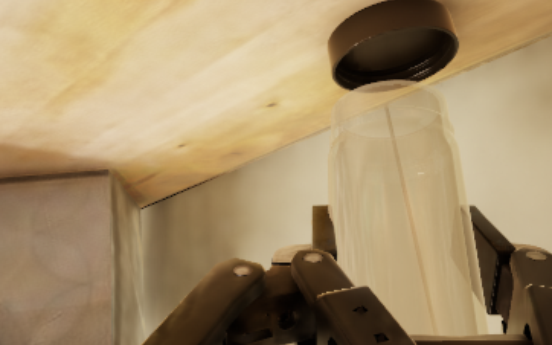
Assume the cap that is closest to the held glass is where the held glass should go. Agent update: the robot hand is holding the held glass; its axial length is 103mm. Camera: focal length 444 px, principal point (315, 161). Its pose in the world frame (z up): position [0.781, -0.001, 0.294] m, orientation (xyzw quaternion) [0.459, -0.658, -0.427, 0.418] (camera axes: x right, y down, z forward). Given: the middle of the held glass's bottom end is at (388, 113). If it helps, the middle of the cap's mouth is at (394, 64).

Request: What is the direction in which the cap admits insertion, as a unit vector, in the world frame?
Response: [0.00, 0.00, -1.00]

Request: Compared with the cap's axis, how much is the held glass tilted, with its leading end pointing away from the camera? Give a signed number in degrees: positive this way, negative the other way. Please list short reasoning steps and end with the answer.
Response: If it were straight, the held glass would be seen about 69° from end-on
It's seen about 59° from end-on
Its tail end leans 69 - 59 = 10° toward the camera, so its leading end points away from the camera
Final answer: +10

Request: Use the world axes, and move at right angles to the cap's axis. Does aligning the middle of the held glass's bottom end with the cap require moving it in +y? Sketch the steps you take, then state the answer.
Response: Move right ≈ 6.6 mm, along [0.02, -1.00, 0.00]
Move away from the camera ≈ 0.0 mm, along [-1.00, -0.02, 0.00]
y: 6.6 × -1.0 + 0.0 × -0.02 = -6.6 mm
Final answer: no

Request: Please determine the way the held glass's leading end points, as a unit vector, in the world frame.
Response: [-0.18, -0.11, -0.98]

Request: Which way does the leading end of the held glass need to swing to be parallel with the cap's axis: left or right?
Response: left

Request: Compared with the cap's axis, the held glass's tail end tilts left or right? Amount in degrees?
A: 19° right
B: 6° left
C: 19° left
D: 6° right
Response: B

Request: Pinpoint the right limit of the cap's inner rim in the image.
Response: (456, 47)

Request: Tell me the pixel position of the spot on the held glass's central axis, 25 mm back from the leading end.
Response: (393, 172)

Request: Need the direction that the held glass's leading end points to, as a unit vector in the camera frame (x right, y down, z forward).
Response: [-0.01, -0.90, 0.43]

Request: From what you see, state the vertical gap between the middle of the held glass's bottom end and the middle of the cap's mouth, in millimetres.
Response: 19.8

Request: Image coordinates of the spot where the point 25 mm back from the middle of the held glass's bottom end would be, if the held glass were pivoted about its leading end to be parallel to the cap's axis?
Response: (401, 175)

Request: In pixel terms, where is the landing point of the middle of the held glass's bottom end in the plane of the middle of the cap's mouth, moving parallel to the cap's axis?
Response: (378, 68)
